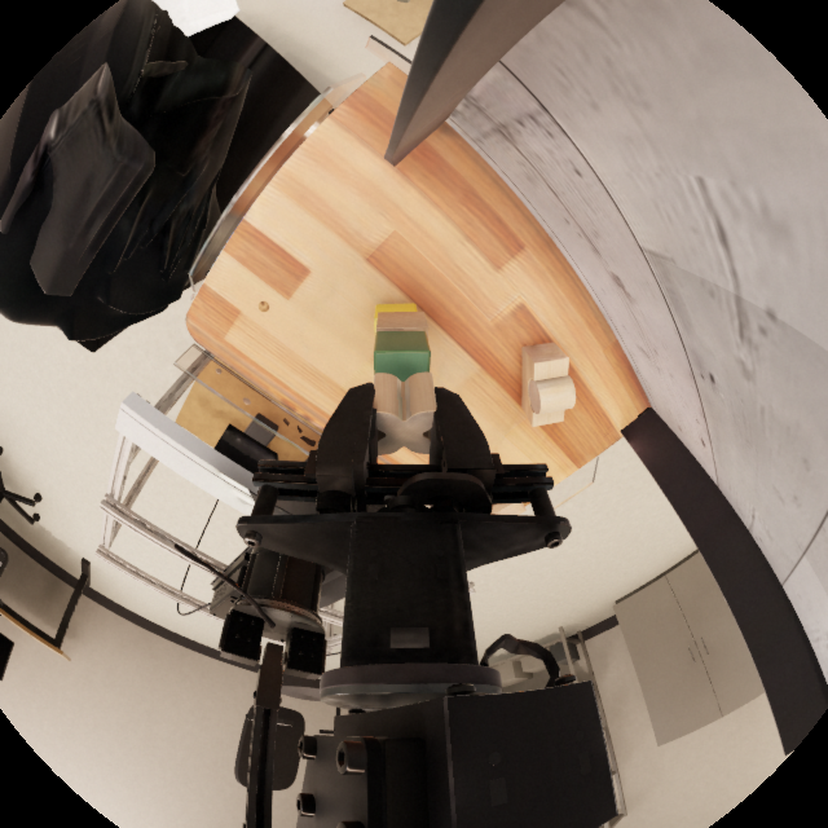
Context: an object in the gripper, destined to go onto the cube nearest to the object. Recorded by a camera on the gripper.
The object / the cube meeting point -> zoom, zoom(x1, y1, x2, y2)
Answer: zoom(310, 280, 470, 440)
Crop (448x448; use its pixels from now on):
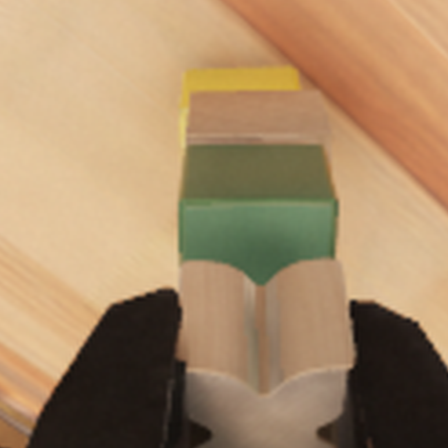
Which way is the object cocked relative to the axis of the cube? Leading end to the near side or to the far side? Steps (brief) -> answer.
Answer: If it were straight, the object would be seen about 32° from end-on
It's seen about 40° from end-on
Its back end leans 40 - 32 = 8° to the far side, so its leading end points to the near side
Final answer: near side
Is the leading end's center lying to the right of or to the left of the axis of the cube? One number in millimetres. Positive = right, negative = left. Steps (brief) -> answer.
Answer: Leading end at (259, 320), cube at (257, 271)
Gap along the axis ≈ 28.4 mm
Pushed straight on, it lands at (255, 237)
Its miss has a component of 0.8 px left
Scale that way ≈ 5.54 px/mm
Offset = 0.8 / 5.54 = 0.1 mm
Final answer: -0.1
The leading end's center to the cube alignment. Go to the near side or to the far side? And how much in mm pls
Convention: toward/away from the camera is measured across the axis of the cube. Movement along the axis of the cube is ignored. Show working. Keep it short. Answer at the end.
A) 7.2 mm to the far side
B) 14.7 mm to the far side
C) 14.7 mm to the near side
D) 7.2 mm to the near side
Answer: Leading end at (259, 320), cube at (257, 271)
Gap along the axis ≈ 28.4 mm
Pushed straight on, it lands at (255, 237)
Its miss has a component of 35.0 px to the near side
Scale that way ≈ 4.83 px/mm
Offset = 35.0 / 4.83 = 7.2 mm
Final answer: A
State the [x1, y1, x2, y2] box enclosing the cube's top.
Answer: [176, 199, 340, 339]
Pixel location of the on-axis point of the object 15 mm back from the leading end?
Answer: (261, 387)
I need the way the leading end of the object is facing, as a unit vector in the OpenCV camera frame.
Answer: [-0.04, -0.68, 0.73]
